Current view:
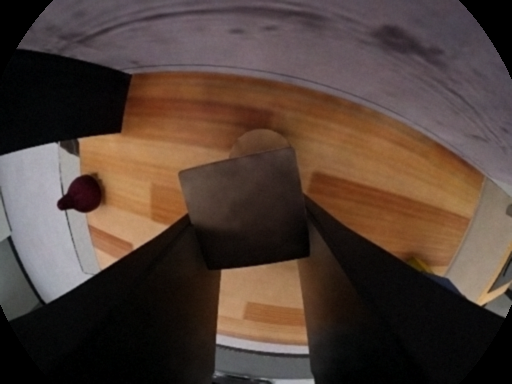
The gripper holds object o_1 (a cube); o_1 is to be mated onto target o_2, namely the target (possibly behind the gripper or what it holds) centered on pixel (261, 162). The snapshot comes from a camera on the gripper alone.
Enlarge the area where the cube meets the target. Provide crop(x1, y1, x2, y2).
crop(140, 70, 340, 270)
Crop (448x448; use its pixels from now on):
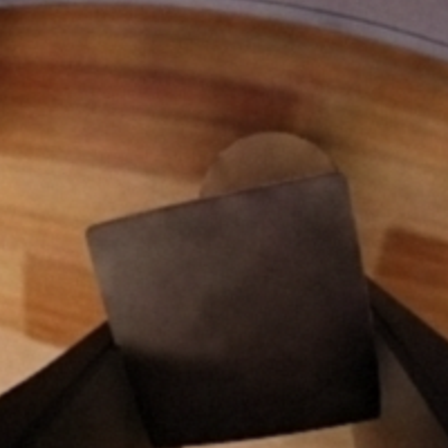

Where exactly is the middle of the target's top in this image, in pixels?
[273, 207]

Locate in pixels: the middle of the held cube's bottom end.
[246, 296]

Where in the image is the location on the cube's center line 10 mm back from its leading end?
[239, 321]

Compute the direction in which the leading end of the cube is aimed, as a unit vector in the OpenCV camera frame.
[0.05, -0.23, 0.97]

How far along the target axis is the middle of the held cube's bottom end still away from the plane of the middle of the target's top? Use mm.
Hard to tell from nearly end-on: probably 25 to 36 mm. A look from the side would help.

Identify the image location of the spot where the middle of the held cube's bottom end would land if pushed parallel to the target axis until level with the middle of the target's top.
[260, 247]

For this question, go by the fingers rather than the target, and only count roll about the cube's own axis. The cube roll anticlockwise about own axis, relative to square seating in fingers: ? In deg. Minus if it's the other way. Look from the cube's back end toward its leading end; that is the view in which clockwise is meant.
7

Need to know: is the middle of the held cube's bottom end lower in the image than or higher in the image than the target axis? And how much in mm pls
Lower, 8 mm

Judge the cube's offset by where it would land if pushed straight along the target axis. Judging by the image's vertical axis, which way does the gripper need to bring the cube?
Up

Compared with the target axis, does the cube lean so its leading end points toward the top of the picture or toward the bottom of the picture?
Down

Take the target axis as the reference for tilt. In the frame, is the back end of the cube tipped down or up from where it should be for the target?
up
